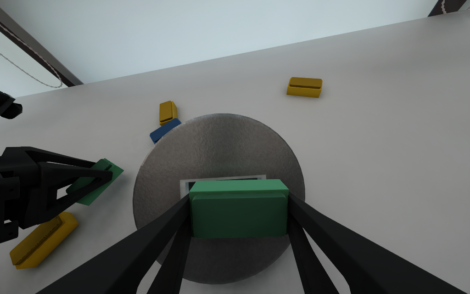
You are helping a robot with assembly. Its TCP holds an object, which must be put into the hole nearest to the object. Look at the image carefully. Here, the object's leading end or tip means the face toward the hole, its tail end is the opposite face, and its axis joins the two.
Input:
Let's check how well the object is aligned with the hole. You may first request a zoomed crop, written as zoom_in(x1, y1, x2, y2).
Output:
zoom_in(160, 120, 310, 270)
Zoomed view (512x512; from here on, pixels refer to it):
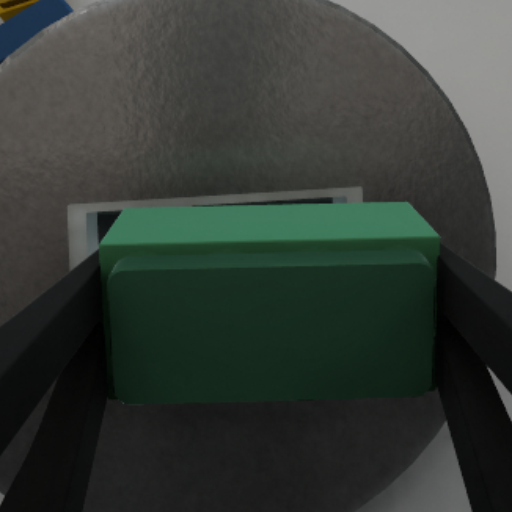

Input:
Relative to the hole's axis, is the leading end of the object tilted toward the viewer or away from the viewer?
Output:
Toward

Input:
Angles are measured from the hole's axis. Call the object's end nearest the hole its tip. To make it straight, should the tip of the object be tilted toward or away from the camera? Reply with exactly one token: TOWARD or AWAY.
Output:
AWAY

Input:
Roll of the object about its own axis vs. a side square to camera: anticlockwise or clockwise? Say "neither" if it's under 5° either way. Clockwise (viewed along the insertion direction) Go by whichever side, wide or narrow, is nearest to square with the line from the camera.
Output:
neither

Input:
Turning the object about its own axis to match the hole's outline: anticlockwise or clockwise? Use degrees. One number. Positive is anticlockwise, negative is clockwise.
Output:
0

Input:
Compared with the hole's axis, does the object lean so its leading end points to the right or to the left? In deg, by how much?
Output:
8° right

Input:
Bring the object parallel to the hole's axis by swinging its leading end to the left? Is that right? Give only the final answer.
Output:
Yes

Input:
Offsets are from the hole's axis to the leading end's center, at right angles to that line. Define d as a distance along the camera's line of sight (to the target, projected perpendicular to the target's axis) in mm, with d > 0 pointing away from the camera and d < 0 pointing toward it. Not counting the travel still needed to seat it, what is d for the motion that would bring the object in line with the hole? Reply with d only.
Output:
3.9

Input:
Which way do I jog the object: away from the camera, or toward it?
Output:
away

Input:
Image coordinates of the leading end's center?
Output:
(267, 271)

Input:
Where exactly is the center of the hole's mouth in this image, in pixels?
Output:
(222, 272)

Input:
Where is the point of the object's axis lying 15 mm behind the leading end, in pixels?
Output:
(270, 307)

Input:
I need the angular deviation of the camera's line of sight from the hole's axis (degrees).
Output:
21

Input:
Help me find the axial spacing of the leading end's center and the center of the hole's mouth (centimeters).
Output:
1.80

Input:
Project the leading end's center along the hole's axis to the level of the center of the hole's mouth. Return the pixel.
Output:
(257, 246)

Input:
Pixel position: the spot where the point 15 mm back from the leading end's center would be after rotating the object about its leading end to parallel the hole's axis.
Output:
(278, 299)
